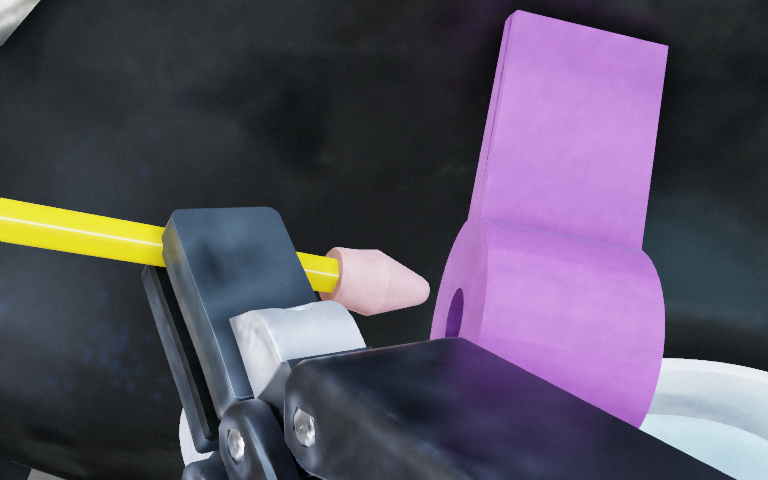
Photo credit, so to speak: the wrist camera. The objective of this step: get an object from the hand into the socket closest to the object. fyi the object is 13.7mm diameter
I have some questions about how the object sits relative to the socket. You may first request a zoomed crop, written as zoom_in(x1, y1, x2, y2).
zoom_in(280, 150, 550, 420)
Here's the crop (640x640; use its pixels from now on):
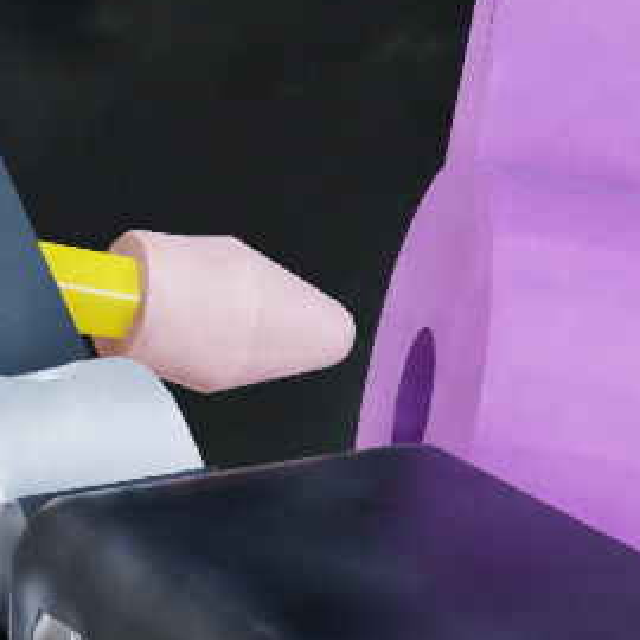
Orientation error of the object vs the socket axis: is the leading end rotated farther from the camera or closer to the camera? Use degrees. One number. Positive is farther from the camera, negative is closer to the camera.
22
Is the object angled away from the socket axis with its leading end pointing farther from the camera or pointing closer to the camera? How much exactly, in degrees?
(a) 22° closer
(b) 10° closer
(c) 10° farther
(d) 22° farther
d
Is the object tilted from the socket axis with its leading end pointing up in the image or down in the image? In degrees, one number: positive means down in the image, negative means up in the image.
-1
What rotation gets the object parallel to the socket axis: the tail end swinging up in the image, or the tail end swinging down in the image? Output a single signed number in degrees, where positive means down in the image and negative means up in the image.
-1
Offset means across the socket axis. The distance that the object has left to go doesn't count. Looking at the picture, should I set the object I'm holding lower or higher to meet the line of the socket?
lower
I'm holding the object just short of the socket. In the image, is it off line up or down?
up
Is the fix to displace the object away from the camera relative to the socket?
Yes
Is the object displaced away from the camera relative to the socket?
No
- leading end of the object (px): (339,335)
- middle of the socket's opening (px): (412,402)
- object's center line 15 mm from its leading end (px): (194,310)
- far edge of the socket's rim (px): (396,398)
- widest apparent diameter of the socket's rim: 155 px
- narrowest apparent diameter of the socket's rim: 35 px
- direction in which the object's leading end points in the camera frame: [0.86, 0.17, 0.48]
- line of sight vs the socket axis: 77°
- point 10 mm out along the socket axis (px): (311,383)
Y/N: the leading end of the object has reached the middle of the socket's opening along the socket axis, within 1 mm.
no
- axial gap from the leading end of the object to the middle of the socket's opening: 9.9 mm
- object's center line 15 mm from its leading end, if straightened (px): (176,303)
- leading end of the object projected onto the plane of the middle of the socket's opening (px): (444,355)
